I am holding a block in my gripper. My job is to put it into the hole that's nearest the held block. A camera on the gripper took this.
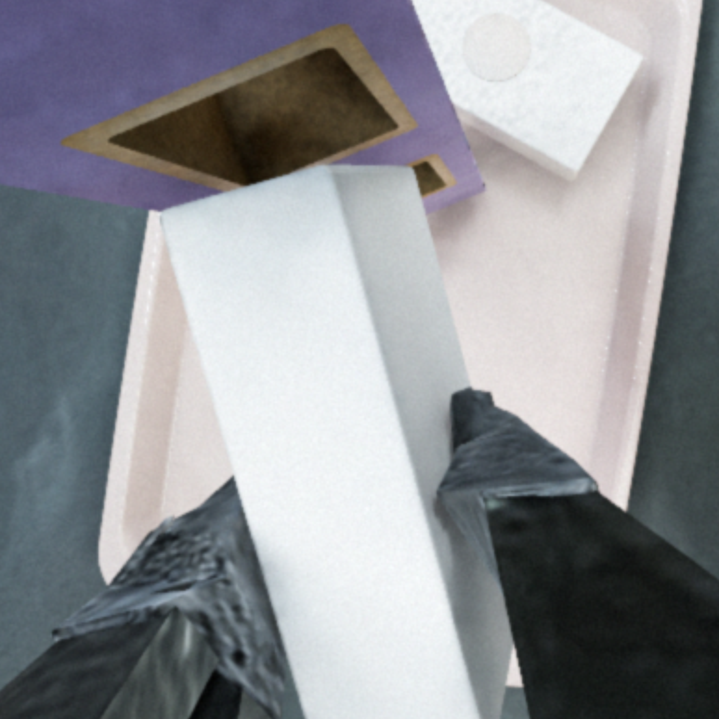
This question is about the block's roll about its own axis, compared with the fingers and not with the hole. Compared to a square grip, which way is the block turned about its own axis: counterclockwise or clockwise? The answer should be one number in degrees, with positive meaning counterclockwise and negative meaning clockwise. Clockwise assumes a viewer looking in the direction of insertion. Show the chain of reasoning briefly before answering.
Across its leading end, its midline runs from (233,204) to (378,163)
Square in the fingers, that would run from (227,204) to (381,163)
So it's rolled about 9° counterclockwise
Answer: 9
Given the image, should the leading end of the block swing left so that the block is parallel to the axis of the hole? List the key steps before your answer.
Leading end at (304,184)
50 mm back along its center line: (401,535)
If it were straight, that would be at (440,538)
The difference has a component of 36.0 px left
At about 7.59 px/mm, that's 36.0 / 7.59 = 4.7 mm
Its rear end leans asin(4.7 / 50) = 5° that way, so its leading end points right
Answer: Yes
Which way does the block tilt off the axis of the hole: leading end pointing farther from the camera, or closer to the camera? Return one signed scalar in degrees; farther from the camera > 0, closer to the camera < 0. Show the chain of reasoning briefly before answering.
If it were straight, the block would be seen about 77° from end-on
It's seen about 85° from end-on
Its rear end leans 85 - 77 = 8° farther from the camera, so its leading end points closer to the camera
Answer: -8
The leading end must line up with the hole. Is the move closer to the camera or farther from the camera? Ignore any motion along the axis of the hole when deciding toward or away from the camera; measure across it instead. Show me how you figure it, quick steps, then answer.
Leading end at (304,184), hole at (282,132)
Gap along the axis ≈ 5.5 mm
Pushed straight in, it lands at (289,146)
Its miss has a component of 15.3 px farther from the camera
Scale that way ≈ 2.2 px/mm
Offset = 15.3 / 2.2 = 7.0 mm
Answer: Closer
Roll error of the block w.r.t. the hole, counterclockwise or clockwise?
Counterclockwise
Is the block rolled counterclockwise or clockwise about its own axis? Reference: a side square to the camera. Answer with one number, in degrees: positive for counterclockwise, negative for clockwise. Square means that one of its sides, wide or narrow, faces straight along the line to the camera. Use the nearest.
22
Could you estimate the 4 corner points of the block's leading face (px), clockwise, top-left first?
(152,211), (327,162), (414,164), (289,198)
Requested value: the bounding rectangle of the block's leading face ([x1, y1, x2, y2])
[152, 162, 414, 211]
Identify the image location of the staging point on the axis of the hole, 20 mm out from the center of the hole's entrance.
(339,282)
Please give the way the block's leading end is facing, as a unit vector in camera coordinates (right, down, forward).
[-0.25, -0.96, -0.07]
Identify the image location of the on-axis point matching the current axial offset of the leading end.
(298,173)
